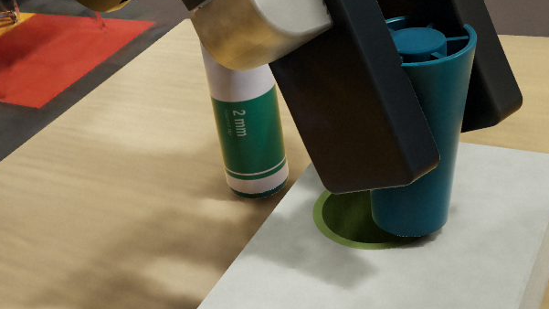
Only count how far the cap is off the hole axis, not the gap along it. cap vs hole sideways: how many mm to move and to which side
6.4 mm, left

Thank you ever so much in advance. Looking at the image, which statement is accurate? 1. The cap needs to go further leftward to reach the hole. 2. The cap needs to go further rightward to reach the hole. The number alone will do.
1

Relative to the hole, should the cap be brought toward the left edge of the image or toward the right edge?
It should be brought toward the left edge.

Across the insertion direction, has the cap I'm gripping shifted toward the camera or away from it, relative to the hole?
It has shifted toward the camera.

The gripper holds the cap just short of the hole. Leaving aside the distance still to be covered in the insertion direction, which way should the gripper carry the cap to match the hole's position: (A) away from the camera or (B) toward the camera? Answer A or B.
A

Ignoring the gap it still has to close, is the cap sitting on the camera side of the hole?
Yes
